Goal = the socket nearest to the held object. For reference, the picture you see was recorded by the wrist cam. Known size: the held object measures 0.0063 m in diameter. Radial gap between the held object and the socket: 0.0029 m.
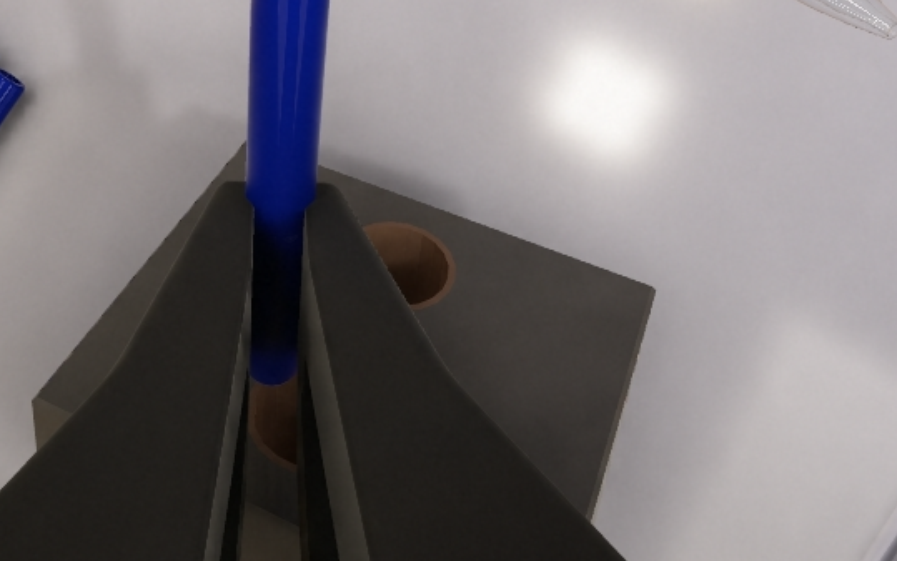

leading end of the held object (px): [271, 365]
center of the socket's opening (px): [313, 412]
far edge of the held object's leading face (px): [273, 340]
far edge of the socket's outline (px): [315, 362]
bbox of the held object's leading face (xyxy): [241, 339, 301, 392]
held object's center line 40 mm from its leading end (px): [287, 52]
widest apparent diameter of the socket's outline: 121 px
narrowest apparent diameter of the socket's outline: 103 px
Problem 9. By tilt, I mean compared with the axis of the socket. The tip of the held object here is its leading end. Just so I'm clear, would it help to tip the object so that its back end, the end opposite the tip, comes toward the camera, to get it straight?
No
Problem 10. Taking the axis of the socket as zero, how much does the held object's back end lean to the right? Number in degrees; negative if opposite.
0.3
